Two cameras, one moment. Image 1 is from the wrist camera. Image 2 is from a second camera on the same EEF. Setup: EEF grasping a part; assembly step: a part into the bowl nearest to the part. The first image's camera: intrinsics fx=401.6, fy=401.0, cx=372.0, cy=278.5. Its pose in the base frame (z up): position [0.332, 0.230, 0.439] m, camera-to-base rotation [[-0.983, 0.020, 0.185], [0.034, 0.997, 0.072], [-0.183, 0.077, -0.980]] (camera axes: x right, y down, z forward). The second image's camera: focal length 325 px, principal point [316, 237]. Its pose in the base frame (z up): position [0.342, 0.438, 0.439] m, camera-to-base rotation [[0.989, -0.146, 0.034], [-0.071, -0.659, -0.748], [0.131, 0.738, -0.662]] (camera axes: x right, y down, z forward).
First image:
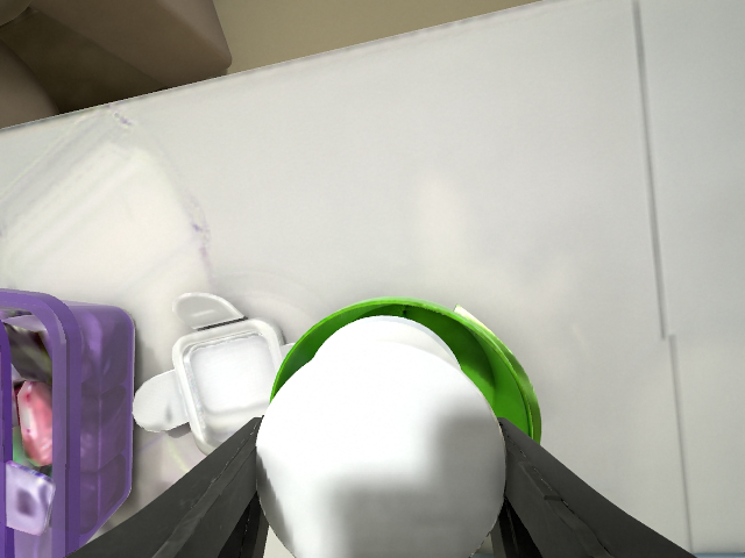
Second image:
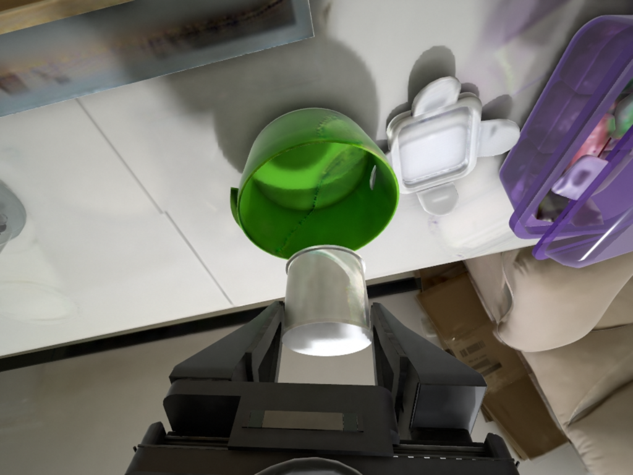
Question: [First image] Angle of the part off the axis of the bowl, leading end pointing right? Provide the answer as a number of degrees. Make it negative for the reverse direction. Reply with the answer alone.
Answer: -6
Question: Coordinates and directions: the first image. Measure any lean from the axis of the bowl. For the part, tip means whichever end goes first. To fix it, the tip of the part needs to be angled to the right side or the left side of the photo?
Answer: It needs to be angled to the right side.
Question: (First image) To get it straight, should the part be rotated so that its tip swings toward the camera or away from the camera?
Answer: Toward the camera
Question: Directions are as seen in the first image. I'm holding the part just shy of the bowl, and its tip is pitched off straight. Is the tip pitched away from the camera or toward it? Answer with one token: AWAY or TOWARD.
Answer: AWAY
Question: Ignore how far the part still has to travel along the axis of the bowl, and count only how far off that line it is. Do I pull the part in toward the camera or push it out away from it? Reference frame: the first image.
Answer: Push it out away from the camera, 22.6 mm.
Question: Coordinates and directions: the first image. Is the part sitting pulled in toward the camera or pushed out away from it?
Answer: Pulled in toward the camera, 22.6 mm.
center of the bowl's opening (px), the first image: [392, 431]
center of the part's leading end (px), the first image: [384, 394]
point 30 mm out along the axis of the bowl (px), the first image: [379, 476]
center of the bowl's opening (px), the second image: [319, 212]
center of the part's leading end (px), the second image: [325, 268]
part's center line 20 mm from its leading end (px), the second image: [326, 297]
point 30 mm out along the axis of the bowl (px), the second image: [327, 249]
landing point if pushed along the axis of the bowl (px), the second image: [319, 237]
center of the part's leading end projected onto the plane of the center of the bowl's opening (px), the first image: [394, 370]
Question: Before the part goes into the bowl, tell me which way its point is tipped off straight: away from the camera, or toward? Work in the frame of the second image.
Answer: Toward
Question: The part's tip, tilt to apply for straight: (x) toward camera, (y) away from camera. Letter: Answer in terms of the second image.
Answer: y
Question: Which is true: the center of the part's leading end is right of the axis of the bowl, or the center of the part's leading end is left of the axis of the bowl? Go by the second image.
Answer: left
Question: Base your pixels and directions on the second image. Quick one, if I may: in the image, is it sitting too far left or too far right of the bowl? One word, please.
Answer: left
